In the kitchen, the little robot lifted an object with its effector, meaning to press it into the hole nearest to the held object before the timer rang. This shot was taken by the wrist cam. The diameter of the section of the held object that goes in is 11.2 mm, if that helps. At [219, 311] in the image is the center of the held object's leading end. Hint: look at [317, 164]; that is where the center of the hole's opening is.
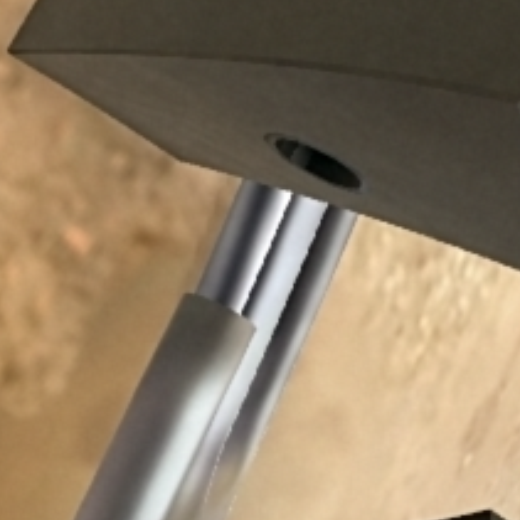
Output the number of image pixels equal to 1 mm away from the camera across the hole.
1.7
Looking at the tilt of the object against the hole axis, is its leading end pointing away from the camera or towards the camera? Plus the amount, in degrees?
10 degrees away
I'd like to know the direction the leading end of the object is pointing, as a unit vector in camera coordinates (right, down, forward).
[0.44, -0.90, 0.02]
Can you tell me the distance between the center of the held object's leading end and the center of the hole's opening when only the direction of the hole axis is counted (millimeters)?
25
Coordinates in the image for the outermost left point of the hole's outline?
[274, 141]
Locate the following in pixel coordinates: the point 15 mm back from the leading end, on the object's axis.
[172, 410]
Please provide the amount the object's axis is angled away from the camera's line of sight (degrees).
80
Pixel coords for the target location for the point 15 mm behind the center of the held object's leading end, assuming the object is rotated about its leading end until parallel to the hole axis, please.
[169, 407]
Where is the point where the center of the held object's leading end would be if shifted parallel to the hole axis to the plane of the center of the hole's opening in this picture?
[302, 155]
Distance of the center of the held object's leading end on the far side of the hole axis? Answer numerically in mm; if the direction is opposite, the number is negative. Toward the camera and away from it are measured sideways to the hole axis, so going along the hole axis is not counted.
0
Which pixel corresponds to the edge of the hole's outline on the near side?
[324, 153]
